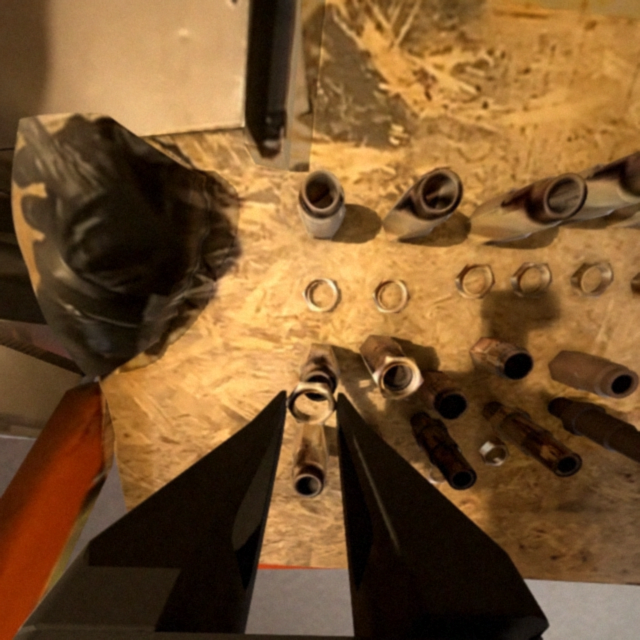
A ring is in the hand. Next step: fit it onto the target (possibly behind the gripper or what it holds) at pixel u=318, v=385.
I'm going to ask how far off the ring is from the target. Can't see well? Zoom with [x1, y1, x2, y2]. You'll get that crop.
[250, 340, 360, 450]
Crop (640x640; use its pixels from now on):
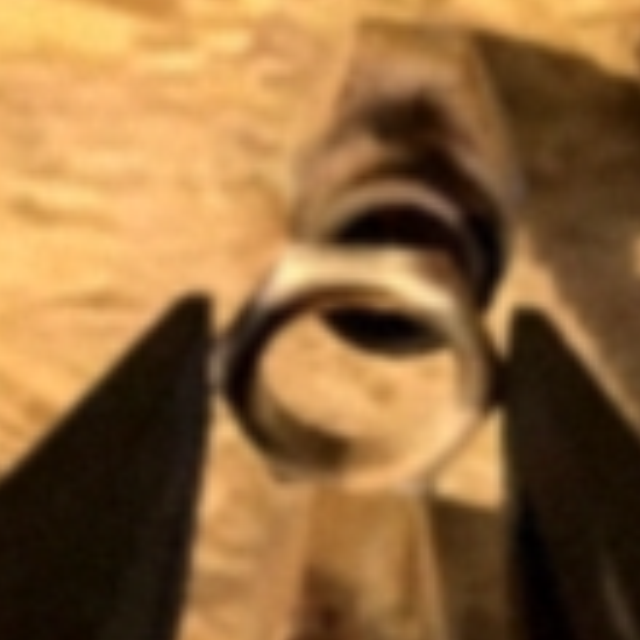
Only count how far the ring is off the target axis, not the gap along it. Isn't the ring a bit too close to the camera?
No
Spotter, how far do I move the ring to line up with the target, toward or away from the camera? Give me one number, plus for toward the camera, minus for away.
+5 mm
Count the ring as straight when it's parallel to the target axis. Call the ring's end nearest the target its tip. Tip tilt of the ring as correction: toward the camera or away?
As correction, the tip should be tilted 7° away from the camera.
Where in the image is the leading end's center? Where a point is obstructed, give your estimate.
(360, 357)
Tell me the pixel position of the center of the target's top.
(400, 267)
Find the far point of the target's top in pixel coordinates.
(395, 359)
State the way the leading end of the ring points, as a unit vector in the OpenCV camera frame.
[0.00, -0.31, 0.95]
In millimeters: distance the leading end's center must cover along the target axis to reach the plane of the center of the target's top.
9 mm
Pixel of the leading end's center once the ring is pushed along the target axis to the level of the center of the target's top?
(364, 306)
